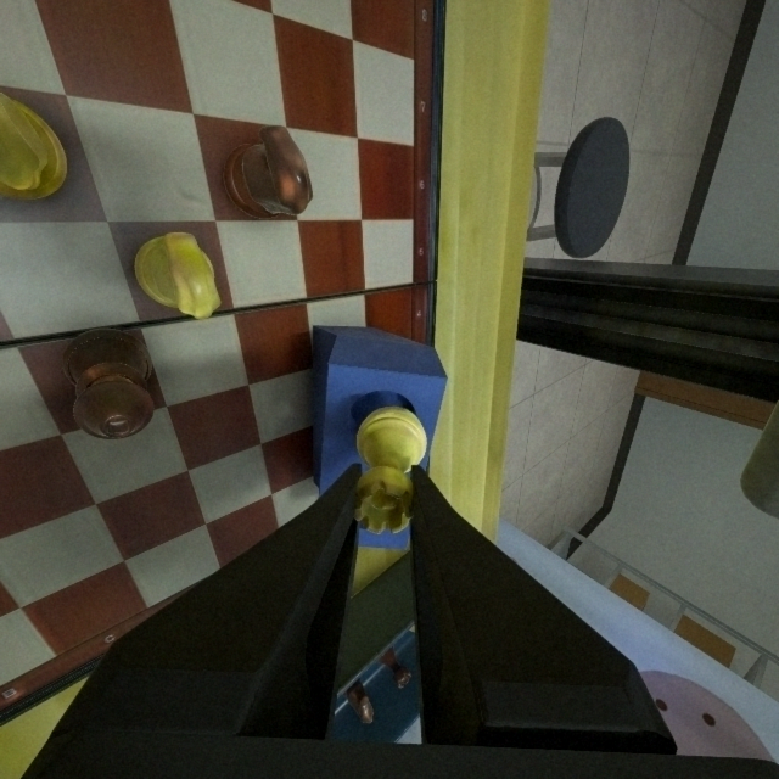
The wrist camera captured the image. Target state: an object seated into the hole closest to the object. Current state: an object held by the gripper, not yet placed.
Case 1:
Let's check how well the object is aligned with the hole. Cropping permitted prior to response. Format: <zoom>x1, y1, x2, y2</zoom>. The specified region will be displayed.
<zoom>260, 290, 500, 530</zoom>
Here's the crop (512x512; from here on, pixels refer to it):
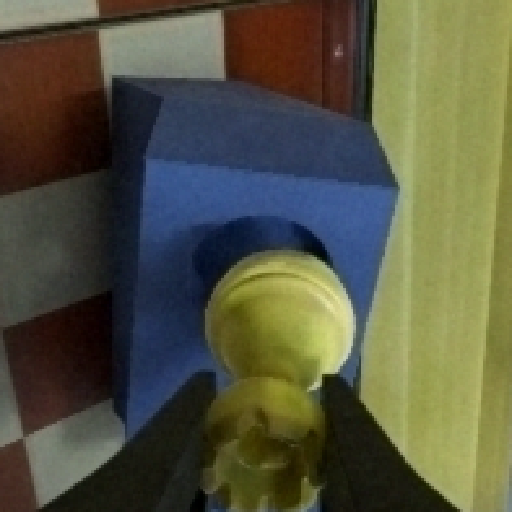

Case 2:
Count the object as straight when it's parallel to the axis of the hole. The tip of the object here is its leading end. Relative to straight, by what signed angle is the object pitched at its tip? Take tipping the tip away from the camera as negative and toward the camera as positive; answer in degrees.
-4°

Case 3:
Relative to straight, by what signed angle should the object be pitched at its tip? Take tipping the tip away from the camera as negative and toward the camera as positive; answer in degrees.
+4°

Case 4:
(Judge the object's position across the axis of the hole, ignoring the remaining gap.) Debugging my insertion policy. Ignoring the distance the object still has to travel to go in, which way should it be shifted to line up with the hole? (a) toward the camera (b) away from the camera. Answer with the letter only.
b

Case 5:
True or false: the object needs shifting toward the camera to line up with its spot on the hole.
False

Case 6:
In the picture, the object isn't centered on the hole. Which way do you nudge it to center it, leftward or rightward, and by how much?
Leftward, 3.7 mm

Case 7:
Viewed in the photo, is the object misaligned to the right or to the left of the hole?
Right
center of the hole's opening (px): (260, 280)
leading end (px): (282, 306)
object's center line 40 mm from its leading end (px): (262, 463)
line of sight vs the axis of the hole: 32°
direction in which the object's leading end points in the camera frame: [0.07, -0.38, 0.92]
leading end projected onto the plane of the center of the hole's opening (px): (279, 270)
